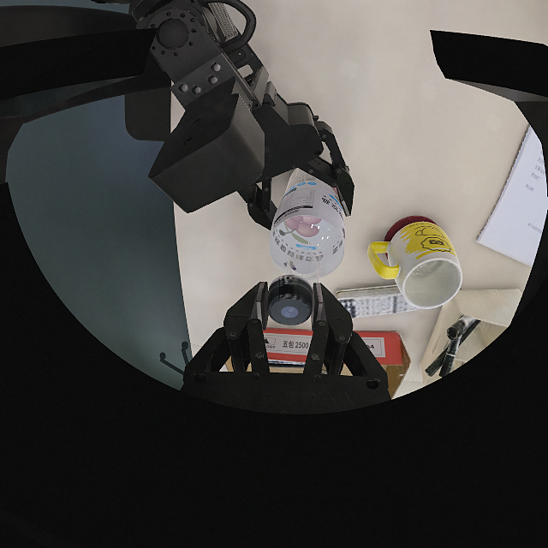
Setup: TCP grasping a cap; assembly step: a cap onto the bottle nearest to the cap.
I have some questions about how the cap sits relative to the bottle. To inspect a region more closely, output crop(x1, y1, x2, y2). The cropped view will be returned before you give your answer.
crop(230, 250, 330, 350)
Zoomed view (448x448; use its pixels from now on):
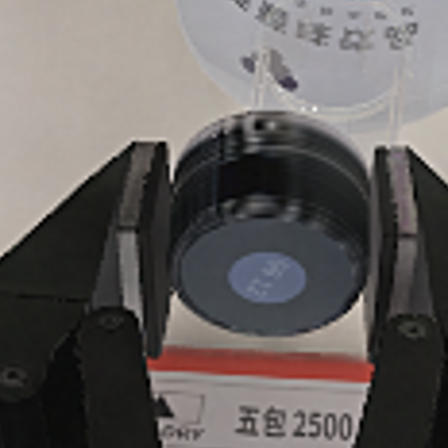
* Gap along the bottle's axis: 9.5 mm
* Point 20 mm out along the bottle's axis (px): [311, 208]
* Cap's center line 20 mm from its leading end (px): [266, 276]

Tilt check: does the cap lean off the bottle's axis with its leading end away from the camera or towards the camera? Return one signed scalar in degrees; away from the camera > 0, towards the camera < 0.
-2
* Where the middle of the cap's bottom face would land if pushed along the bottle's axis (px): [278, 146]
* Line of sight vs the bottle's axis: 39°

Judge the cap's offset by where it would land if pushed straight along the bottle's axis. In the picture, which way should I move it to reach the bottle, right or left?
right
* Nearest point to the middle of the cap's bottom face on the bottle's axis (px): [317, 163]
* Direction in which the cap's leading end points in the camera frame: [0.08, -0.65, 0.76]
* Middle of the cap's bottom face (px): [271, 183]

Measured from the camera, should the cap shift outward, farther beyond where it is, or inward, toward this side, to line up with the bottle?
Inward

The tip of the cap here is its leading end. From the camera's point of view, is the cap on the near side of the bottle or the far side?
The far side.
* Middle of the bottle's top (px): [323, 125]
